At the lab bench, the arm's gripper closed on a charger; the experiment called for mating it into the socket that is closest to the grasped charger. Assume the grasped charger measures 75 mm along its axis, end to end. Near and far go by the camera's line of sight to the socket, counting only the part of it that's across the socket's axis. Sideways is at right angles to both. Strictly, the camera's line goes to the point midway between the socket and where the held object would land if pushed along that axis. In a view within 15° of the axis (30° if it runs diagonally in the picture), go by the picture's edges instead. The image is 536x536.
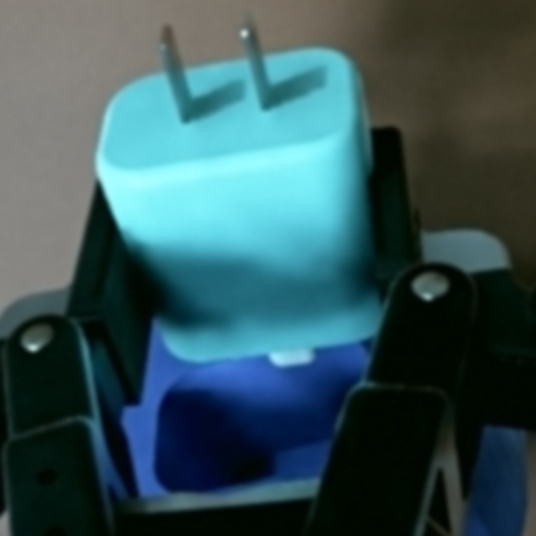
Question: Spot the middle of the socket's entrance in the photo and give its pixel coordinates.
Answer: [259, 413]
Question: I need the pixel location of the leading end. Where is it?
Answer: [295, 357]
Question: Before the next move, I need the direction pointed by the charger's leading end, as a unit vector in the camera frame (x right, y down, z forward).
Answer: [0.16, 0.74, 0.66]
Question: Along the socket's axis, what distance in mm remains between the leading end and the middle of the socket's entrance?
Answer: 1.4 mm
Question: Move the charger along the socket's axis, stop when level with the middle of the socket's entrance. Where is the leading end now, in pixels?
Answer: [298, 361]
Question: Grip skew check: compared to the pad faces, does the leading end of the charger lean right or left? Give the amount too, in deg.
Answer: Right, 0.1°
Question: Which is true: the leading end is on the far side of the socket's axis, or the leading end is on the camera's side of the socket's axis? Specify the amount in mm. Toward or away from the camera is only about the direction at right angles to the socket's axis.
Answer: Far side, 5.9 mm
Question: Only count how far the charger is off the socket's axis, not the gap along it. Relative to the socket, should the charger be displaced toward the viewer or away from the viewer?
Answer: Toward the viewer
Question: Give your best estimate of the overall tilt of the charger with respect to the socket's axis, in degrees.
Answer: 10.9°
